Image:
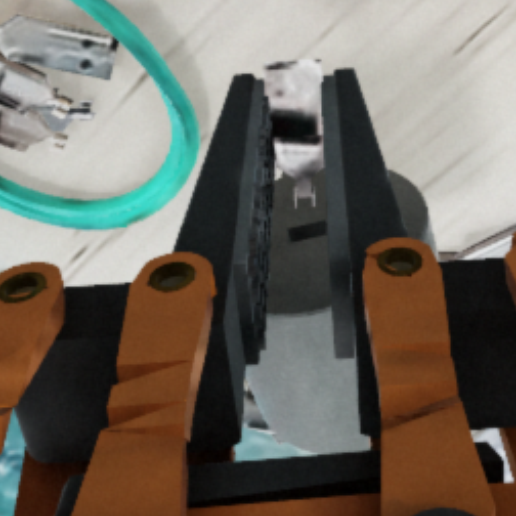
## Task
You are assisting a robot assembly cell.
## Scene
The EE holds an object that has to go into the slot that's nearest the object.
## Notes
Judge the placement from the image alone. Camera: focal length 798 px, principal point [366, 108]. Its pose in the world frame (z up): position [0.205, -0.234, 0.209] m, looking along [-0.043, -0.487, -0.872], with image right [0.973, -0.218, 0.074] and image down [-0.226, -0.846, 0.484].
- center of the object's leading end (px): [304, 202]
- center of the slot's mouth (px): [313, 230]
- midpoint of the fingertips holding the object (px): [297, 121]
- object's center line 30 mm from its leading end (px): [294, 86]
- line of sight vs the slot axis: 54°
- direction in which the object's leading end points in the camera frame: [0.04, 0.87, 0.49]
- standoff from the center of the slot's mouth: 9.8 mm
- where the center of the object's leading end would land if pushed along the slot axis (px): [315, 234]
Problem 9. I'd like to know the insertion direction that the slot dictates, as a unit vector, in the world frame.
[0.00, -1.00, 0.00]
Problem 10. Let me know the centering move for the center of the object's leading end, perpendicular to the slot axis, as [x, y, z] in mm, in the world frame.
[-0.5, 0.0, -2.0]
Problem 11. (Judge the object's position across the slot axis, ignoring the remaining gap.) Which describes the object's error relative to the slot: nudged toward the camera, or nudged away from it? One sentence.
It's nudged toward the camera.
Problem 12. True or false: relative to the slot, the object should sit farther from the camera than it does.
True
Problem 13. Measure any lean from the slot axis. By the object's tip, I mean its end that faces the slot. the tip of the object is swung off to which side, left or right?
left
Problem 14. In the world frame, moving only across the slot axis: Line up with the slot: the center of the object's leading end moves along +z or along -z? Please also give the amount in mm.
-z, 2.0 mm
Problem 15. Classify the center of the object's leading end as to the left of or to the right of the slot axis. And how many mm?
right, 0.1 mm
